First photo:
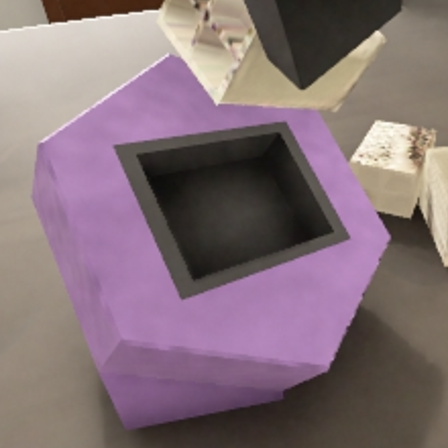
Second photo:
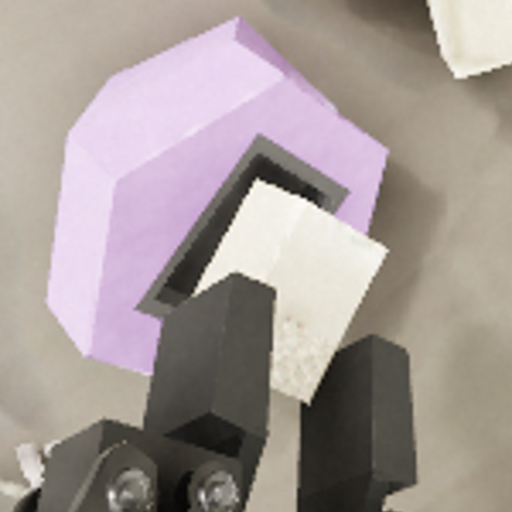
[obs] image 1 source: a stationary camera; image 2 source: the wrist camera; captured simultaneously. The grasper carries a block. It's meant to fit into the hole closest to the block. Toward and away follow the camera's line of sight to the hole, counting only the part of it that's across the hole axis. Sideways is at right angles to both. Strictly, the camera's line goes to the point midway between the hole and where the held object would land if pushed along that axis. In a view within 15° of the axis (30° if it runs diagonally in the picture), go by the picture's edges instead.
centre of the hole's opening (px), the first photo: [242, 196]
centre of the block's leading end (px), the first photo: [252, 70]
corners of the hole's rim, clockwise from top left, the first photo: [135, 154], [279, 132], [334, 232], [193, 280]
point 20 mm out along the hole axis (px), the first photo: [298, 123]
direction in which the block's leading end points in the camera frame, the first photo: [-0.50, 0.64, 0.58]
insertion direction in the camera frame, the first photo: [-0.46, 0.46, 0.76]
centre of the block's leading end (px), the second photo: [258, 275]
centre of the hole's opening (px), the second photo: [249, 246]
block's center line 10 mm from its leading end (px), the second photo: [294, 296]
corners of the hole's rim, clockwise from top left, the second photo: [257, 151], [335, 199], [242, 333], [153, 299]
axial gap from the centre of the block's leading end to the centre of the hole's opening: 16.8 mm
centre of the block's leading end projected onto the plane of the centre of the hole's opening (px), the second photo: [202, 221]
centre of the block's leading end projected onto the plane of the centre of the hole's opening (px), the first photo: [214, 137]
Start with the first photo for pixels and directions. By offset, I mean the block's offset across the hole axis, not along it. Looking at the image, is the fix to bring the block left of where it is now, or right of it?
The fix is to bring it right.
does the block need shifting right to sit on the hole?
yes
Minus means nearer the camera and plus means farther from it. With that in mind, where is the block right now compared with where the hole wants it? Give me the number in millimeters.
+7.5 mm
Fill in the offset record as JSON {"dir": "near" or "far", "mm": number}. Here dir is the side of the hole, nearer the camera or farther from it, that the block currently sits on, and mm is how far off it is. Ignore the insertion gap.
{"dir": "far", "mm": 7.5}
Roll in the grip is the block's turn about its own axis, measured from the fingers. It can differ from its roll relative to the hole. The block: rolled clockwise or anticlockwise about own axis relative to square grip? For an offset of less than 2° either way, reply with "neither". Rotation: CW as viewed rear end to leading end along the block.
neither
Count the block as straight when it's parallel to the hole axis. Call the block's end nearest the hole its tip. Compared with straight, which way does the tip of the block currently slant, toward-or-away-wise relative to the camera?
Toward the camera
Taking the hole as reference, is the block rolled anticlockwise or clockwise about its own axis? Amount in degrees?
0°
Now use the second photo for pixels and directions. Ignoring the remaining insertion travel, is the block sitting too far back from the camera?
No.
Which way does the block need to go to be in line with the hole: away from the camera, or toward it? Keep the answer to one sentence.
It needs to go away from the camera.
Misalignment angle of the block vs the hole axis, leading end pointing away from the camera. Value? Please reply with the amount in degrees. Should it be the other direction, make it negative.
13
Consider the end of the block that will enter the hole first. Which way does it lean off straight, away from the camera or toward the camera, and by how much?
Away from the camera, 13°
